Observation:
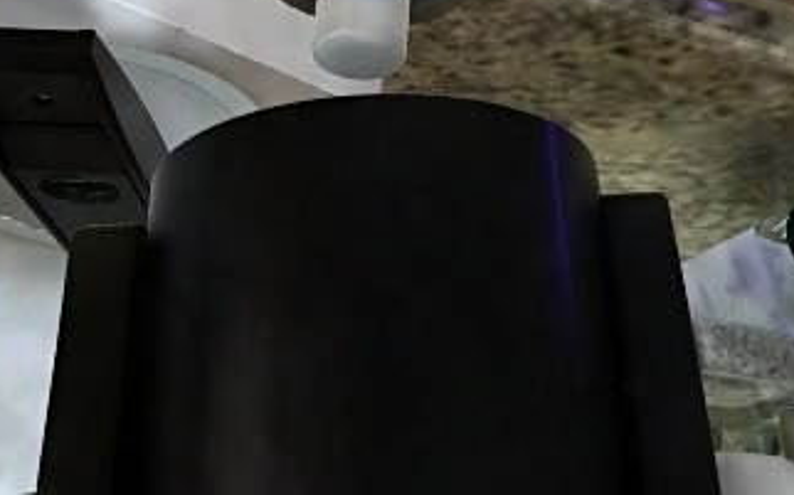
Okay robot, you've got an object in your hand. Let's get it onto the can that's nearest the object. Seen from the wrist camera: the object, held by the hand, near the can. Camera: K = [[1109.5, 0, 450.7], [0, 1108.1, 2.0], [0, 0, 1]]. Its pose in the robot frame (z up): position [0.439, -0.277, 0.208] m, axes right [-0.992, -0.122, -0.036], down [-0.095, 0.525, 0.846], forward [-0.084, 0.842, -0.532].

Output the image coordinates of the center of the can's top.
(357, 61)

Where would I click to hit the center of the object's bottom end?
(377, 191)

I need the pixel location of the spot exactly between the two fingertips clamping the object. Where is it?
(378, 220)

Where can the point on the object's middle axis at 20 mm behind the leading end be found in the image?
(382, 365)

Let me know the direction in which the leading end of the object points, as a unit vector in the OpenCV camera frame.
[-0.06, -0.85, 0.52]

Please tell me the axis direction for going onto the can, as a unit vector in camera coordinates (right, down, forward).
[0.04, -0.85, 0.53]

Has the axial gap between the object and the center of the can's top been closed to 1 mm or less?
no

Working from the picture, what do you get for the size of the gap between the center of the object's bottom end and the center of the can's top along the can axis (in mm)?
17.2

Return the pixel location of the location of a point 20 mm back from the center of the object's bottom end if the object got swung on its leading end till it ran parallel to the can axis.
(364, 364)

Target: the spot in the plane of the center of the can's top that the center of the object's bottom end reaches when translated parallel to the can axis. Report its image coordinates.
(387, 63)

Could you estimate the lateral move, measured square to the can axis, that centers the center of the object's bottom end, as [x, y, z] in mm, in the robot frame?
[3.7, 0.3, 0.0]

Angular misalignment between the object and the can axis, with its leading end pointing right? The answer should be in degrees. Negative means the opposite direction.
-5

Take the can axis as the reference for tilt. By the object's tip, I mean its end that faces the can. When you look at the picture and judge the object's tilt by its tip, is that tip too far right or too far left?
The tip is too far left.

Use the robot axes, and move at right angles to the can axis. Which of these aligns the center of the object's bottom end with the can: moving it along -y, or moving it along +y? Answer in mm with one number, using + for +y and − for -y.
0.3

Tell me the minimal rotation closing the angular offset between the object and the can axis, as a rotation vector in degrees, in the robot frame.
[0, 5, 0]
